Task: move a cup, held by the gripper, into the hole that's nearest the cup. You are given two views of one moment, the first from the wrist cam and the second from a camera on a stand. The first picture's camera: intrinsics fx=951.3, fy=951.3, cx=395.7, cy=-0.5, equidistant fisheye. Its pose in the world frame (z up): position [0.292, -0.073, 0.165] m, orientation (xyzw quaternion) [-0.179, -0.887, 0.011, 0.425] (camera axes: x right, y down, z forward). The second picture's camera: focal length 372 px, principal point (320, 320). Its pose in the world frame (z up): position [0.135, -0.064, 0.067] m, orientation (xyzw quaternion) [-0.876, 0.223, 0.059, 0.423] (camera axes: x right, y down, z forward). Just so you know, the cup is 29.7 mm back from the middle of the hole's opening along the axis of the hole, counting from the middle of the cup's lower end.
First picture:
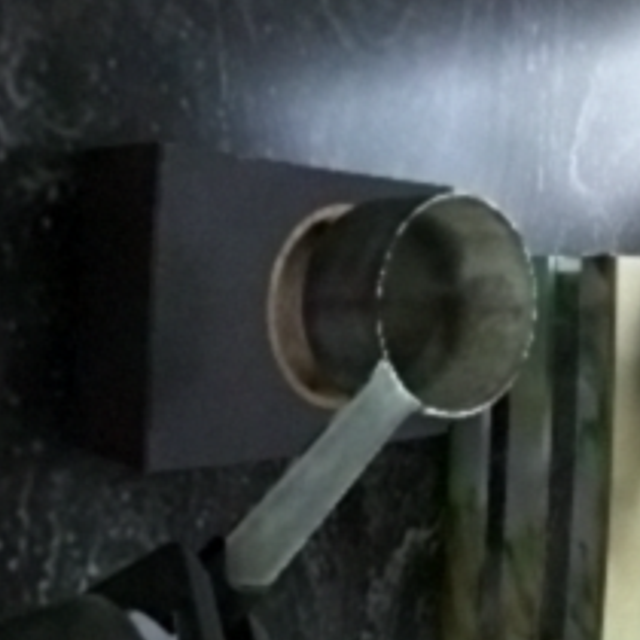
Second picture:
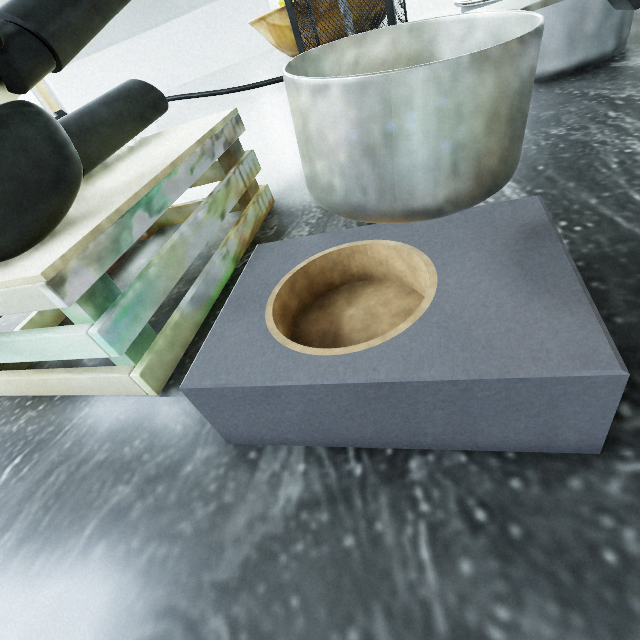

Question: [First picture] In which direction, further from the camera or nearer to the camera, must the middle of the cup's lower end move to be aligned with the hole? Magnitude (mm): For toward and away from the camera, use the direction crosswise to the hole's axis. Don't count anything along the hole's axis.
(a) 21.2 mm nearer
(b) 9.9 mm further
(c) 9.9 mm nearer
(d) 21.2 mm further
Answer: d

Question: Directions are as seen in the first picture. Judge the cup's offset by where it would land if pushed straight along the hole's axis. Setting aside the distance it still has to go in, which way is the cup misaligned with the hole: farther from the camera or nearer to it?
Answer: Nearer

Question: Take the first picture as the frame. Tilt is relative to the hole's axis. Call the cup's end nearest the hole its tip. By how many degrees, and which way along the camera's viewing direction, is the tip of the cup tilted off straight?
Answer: 7° away from the camera

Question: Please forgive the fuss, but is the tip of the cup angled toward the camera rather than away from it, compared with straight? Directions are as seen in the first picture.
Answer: No

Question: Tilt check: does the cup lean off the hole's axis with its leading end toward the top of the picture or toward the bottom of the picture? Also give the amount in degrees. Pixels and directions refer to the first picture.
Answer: 0°

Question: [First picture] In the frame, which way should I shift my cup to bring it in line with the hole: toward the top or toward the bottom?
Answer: bottom

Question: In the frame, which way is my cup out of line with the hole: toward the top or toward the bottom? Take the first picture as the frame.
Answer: top

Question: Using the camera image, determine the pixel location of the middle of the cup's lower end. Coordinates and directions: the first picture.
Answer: (378, 301)

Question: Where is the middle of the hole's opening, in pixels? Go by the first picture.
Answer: (346, 307)

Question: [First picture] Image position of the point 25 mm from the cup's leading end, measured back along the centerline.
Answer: (467, 304)

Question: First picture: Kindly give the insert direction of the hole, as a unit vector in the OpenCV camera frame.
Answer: [-0.75, 0.17, 0.64]

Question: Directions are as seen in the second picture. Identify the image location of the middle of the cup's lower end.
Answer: (405, 178)

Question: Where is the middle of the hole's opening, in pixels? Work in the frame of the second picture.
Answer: (346, 289)

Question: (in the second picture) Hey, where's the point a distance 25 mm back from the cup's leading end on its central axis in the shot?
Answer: (402, 33)

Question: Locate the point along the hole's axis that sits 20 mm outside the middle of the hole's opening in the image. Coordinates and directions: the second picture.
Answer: (326, 228)

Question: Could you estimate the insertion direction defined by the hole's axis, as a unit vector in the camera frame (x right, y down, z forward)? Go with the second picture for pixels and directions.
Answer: [0.29, 0.72, 0.63]

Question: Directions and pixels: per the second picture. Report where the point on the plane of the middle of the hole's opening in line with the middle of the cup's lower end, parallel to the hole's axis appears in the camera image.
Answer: (422, 285)

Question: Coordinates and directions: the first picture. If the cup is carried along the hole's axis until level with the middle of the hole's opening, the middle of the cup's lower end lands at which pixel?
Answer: (280, 295)

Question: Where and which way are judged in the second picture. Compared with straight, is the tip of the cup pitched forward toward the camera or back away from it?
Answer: The tip is pitched back away from the camera.

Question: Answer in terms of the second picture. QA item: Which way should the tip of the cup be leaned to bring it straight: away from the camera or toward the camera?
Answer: The tip should be leaned 2° toward the camera.

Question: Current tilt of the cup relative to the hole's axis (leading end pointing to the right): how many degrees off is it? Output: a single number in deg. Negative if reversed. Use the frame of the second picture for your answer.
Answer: -7

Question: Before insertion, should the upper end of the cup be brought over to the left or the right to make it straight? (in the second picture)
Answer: left
